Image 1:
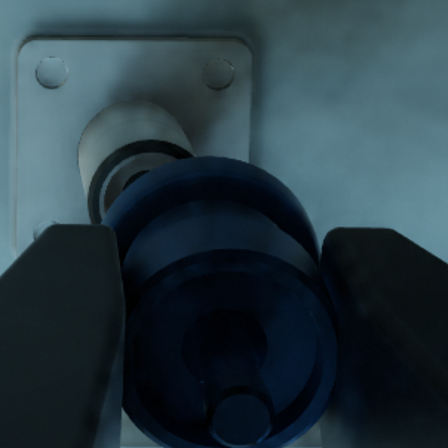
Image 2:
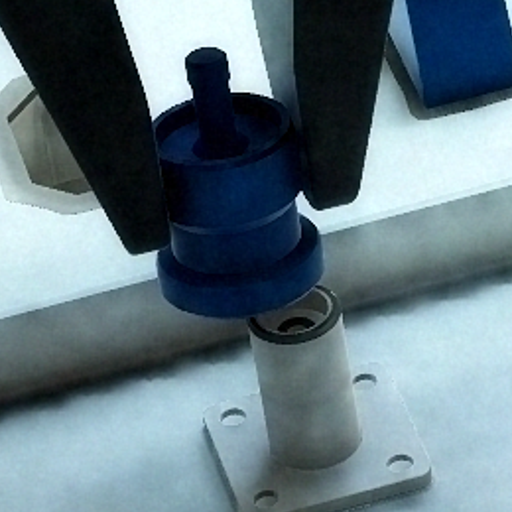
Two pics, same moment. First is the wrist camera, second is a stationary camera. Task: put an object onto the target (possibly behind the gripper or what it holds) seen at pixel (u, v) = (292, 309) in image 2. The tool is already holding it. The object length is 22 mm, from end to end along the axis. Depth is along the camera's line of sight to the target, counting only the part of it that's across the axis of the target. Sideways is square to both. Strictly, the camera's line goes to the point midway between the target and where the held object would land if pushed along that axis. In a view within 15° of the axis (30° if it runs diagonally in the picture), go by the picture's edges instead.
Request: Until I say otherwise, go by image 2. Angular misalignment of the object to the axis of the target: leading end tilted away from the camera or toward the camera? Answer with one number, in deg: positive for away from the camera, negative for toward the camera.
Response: -7.1

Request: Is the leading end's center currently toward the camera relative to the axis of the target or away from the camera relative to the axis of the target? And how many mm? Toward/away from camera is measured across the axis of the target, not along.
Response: Away, 2.7 mm

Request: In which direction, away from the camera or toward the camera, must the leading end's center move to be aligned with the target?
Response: Toward

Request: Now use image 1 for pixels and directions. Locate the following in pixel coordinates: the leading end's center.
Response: [204, 259]

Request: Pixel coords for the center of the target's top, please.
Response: [151, 202]

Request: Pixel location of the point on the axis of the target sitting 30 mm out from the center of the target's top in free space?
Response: [203, 345]

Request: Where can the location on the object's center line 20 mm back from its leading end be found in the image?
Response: [236, 399]

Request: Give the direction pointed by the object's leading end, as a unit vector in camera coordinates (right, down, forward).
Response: [-0.01, -0.30, 0.95]

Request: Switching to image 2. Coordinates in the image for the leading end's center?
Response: [243, 278]

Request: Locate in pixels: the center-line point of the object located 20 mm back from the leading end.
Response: [209, 79]

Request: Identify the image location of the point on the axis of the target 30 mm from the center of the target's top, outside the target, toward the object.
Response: [244, 31]

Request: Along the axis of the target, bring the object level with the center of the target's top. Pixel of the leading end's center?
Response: [246, 298]

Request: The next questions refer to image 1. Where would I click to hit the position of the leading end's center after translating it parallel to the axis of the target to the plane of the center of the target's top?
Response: [200, 250]

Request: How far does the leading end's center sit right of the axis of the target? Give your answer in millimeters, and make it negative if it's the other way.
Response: 1.9

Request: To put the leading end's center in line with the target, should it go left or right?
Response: Left

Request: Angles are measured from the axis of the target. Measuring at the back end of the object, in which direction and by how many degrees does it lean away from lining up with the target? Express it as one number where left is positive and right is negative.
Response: +4.0°

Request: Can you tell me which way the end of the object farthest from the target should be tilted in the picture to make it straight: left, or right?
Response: Right
